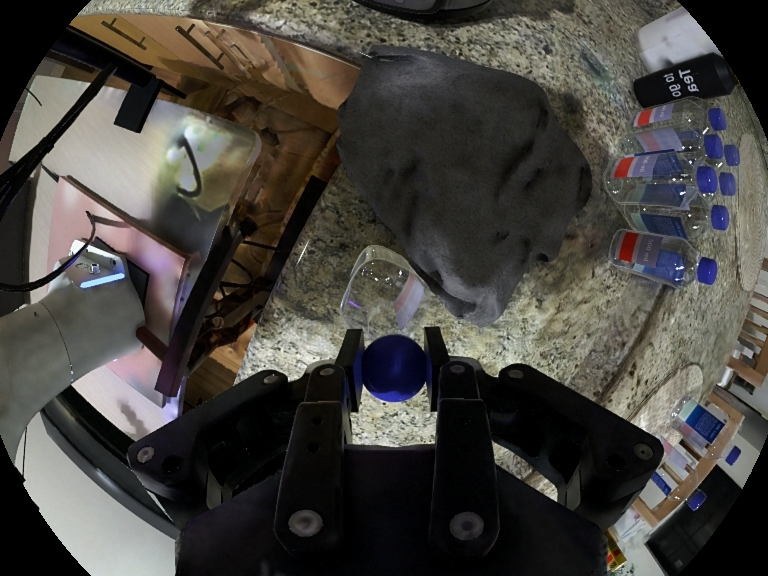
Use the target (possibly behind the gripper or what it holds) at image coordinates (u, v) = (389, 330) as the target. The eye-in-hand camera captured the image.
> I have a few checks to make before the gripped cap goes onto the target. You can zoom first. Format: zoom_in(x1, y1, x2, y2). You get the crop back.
zoom_in(290, 250, 460, 420)
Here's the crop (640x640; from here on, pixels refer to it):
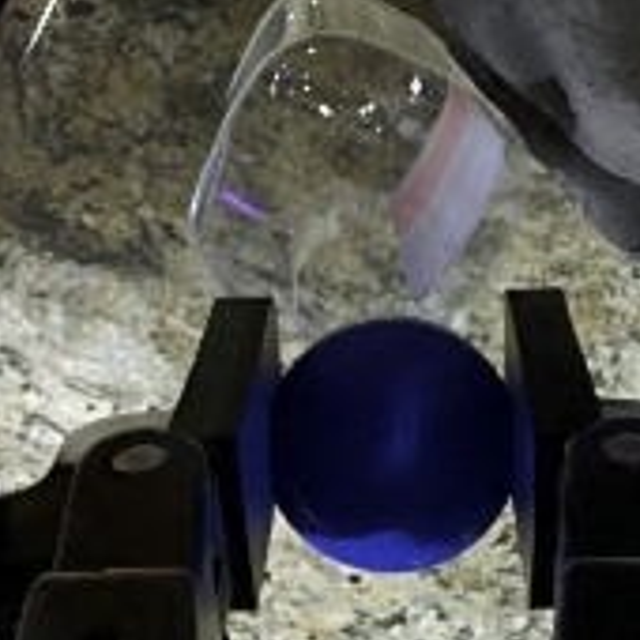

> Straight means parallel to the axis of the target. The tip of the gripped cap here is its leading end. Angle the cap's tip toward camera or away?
toward

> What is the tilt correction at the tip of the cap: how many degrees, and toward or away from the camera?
23° toward the camera

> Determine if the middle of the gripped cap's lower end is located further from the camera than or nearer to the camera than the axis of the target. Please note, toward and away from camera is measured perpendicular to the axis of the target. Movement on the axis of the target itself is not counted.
Further
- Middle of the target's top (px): [374, 301]
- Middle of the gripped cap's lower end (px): [391, 431]
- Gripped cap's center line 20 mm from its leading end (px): [391, 453]
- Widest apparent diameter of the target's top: 163 px
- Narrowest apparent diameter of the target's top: 149 px
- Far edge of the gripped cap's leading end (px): [408, 544]
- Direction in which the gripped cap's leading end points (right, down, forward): [0.03, 0.14, 0.99]
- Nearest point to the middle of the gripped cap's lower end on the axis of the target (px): [388, 389]
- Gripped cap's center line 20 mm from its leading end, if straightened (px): [404, 515]
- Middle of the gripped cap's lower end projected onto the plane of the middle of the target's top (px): [377, 338]
